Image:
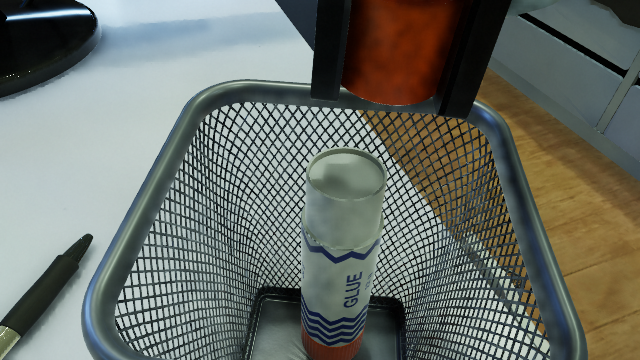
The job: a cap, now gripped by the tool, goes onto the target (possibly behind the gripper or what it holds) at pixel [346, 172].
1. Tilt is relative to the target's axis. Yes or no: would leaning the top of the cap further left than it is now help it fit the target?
yes

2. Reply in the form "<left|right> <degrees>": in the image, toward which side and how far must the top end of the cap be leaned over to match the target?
left 3

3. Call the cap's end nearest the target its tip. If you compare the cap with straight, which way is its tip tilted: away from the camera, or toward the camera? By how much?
Away from the camera, 2 degrees

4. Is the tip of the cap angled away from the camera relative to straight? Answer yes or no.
yes

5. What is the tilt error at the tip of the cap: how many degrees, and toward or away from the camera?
2° away from the camera

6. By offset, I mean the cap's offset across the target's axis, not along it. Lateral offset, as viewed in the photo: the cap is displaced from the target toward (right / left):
Right

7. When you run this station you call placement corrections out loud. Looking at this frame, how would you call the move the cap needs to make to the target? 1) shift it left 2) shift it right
1

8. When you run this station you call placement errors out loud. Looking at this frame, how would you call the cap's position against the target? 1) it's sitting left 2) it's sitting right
2

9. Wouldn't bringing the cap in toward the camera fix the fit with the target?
Yes
